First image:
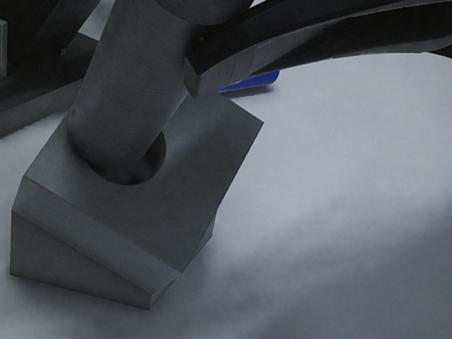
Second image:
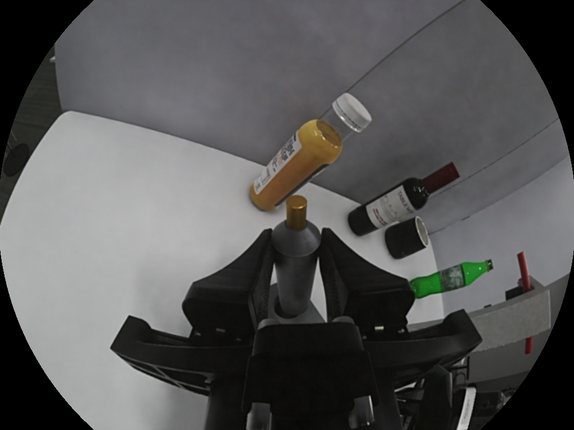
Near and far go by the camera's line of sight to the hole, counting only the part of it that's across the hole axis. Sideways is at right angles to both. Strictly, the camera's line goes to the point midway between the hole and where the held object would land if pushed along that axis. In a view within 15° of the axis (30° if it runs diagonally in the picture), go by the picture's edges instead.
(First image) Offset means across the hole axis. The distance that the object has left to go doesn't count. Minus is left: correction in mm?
6.6 mm
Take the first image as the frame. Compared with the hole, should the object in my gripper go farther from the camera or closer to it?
It should go closer to the camera.
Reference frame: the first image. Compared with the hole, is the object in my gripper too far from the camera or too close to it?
It's too far from the camera.
